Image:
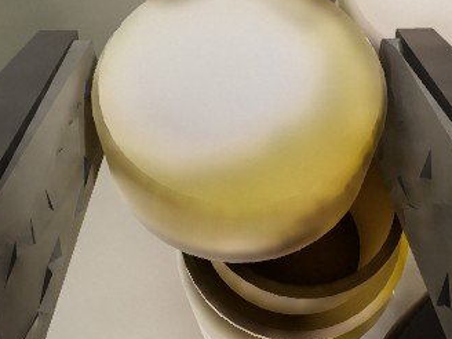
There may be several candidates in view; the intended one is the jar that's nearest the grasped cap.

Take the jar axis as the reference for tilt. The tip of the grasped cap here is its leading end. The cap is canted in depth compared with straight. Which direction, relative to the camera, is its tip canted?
Toward the camera
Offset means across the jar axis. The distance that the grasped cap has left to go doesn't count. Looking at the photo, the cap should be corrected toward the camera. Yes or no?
Yes
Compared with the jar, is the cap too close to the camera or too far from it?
Too far
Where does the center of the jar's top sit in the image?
(301, 189)
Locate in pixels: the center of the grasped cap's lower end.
(238, 140)
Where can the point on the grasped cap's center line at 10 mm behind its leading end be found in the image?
(240, 96)
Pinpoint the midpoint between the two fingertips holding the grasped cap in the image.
(238, 92)
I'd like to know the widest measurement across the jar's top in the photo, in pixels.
214
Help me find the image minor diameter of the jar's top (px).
198
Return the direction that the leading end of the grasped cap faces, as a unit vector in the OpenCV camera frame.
[-0.03, 0.55, 0.84]
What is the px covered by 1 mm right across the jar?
8.1
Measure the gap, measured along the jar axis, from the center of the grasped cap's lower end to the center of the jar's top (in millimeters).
2.5
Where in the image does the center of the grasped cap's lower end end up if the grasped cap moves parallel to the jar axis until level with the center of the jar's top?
(238, 148)
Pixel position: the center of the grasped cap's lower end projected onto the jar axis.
(303, 181)
